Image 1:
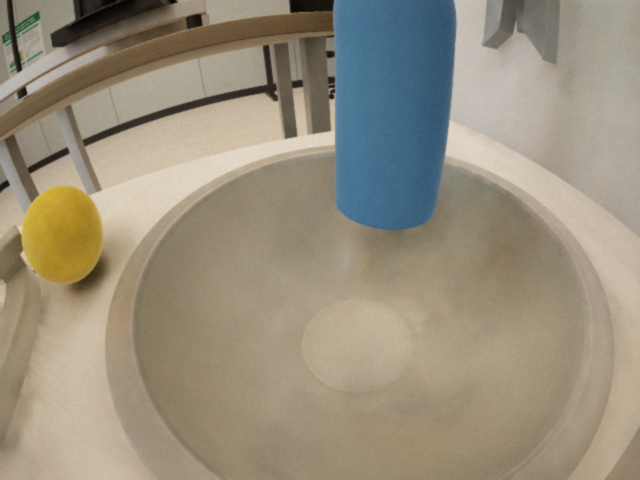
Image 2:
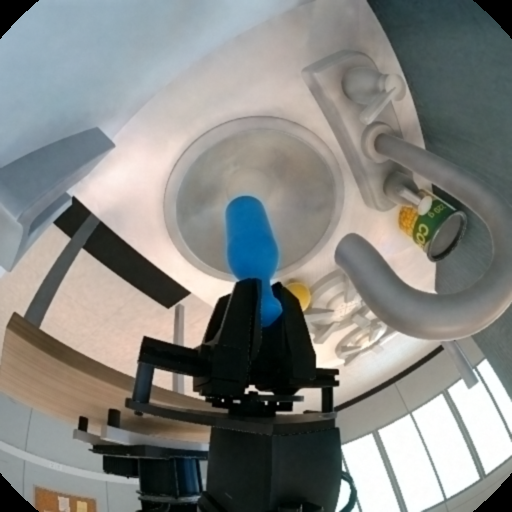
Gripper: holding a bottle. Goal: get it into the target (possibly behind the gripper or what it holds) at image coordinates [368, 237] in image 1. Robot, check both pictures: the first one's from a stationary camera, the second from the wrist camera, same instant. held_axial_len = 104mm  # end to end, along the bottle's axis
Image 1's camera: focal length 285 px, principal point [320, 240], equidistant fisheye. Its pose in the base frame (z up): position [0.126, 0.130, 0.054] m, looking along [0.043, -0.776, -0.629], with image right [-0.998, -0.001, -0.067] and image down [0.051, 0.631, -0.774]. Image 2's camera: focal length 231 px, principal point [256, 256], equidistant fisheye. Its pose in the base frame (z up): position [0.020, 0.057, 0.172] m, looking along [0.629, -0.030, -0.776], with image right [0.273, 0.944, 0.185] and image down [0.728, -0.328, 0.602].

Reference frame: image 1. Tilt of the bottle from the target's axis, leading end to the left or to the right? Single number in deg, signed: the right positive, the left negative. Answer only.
-2

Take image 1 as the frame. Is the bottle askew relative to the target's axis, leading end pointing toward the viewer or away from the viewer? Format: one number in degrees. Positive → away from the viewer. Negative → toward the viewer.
-4

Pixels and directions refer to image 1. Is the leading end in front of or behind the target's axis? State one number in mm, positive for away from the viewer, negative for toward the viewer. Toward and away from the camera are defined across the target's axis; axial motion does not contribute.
13.0

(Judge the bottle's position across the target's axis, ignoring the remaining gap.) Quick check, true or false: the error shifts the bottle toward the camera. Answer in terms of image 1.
False
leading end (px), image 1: [385, 203]
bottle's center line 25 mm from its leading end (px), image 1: [391, 126]
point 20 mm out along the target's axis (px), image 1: [370, 175]
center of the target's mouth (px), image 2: [260, 213]
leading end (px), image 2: [245, 213]
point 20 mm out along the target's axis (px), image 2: [265, 225]
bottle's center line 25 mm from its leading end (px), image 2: [247, 228]
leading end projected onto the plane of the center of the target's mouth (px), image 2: [244, 211]
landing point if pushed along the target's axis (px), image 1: [384, 213]

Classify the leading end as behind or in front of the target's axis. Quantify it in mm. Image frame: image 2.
7.5 mm in front
